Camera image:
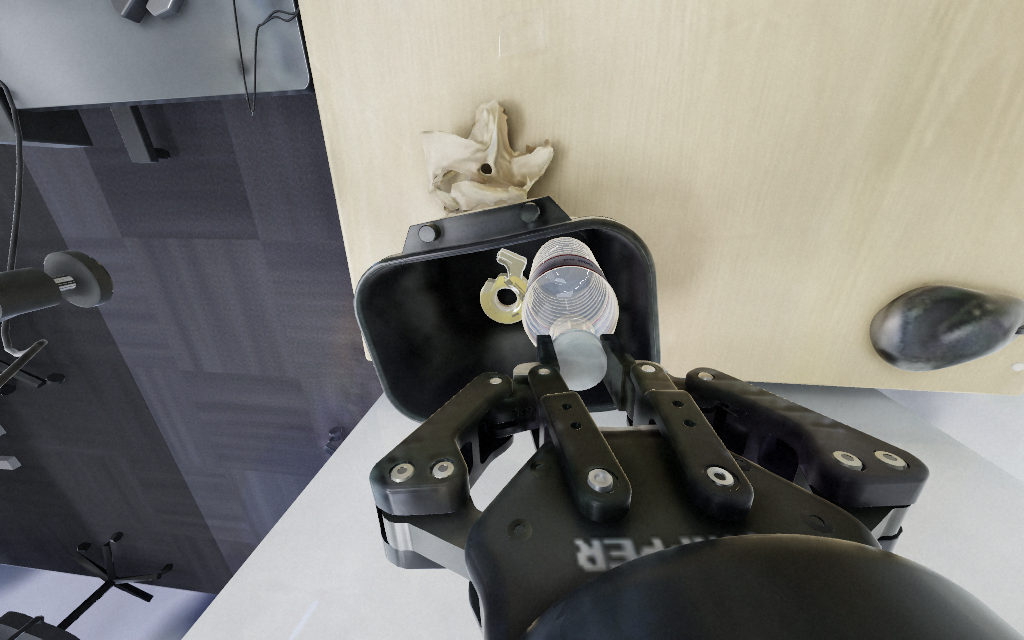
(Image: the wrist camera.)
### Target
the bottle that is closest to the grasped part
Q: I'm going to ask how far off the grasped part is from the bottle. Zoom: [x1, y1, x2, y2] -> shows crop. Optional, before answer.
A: [510, 310, 610, 410]
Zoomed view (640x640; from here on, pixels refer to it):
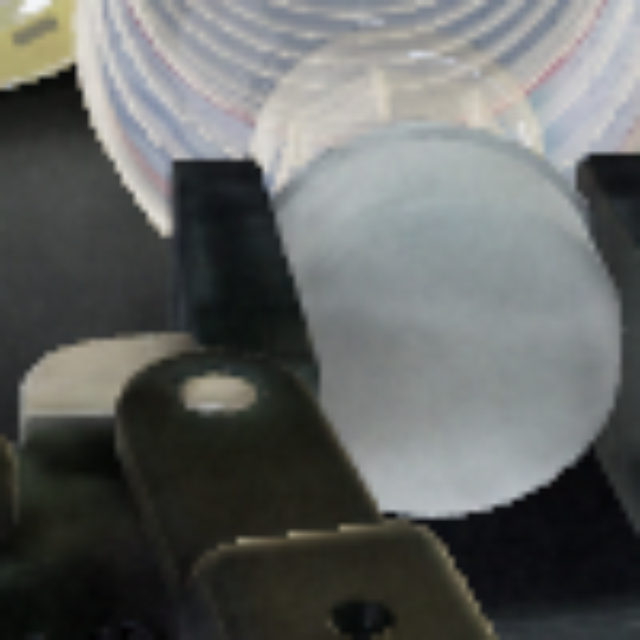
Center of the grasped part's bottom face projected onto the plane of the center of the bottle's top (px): [409, 224]
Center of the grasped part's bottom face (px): [417, 290]
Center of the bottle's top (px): [402, 229]
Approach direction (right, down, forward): [0.11, -0.38, 0.92]
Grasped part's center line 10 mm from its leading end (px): [441, 352]
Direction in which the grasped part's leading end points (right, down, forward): [0.00, -0.36, 0.93]
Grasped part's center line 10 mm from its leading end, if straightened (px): [425, 354]
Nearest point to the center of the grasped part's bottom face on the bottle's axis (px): [410, 295]
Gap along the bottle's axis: 11.7 mm
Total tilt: 6.5°
